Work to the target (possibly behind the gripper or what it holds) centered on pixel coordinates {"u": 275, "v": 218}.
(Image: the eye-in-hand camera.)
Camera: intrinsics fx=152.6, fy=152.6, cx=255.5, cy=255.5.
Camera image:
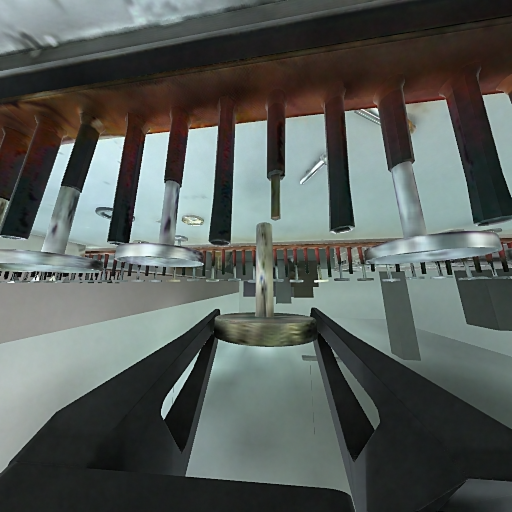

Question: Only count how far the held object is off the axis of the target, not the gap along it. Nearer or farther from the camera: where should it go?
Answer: farther
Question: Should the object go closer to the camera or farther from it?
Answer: Farther
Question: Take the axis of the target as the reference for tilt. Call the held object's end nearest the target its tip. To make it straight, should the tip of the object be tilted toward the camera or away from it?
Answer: The tip should be tilted 5° toward the camera.
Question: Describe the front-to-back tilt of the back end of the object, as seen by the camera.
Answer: Leaning toward the camera
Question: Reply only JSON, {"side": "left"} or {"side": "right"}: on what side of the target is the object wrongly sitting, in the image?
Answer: {"side": "left"}
